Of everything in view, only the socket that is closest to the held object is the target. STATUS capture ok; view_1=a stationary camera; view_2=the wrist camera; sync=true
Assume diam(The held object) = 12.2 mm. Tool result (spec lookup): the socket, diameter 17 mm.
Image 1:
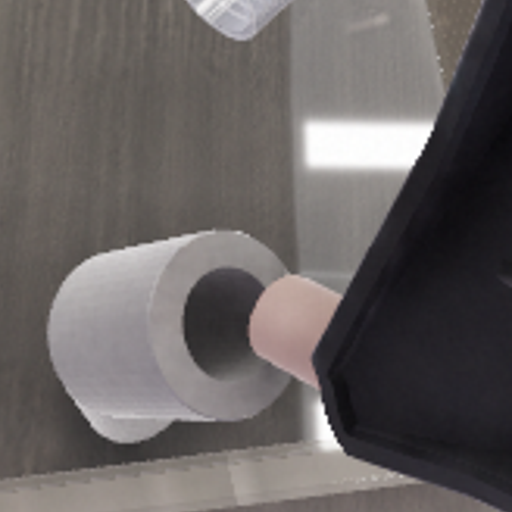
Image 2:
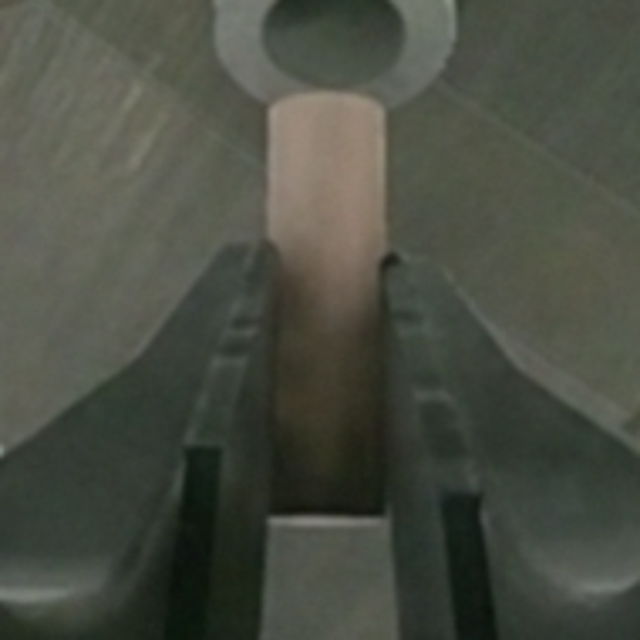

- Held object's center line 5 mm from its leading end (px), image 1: [308, 330]
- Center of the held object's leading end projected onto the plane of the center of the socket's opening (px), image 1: [226, 322]
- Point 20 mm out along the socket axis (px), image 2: [332, 162]
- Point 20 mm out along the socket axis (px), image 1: [321, 316]
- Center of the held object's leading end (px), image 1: [282, 317]
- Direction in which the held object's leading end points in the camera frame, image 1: [-0.70, -0.33, 0.63]
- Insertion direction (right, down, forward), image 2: [0.00, -0.64, 0.77]
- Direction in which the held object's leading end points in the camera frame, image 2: [0.00, -0.91, 0.42]
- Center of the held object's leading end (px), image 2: [326, 111]
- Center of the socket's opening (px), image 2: [333, 35]
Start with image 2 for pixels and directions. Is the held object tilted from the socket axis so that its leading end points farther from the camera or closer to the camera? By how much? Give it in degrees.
Closer, 25.3°
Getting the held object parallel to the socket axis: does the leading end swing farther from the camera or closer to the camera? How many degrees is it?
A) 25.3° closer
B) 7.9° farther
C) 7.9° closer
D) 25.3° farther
D
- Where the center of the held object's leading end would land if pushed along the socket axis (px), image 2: [327, 32]
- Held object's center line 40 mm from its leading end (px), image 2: [325, 482]
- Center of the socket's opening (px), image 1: [231, 324]
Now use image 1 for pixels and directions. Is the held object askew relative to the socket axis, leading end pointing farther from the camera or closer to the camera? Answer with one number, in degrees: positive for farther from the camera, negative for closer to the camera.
-6.3
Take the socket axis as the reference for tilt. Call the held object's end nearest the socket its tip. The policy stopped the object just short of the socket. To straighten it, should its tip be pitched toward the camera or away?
Its tip should be pitched away from the camera.
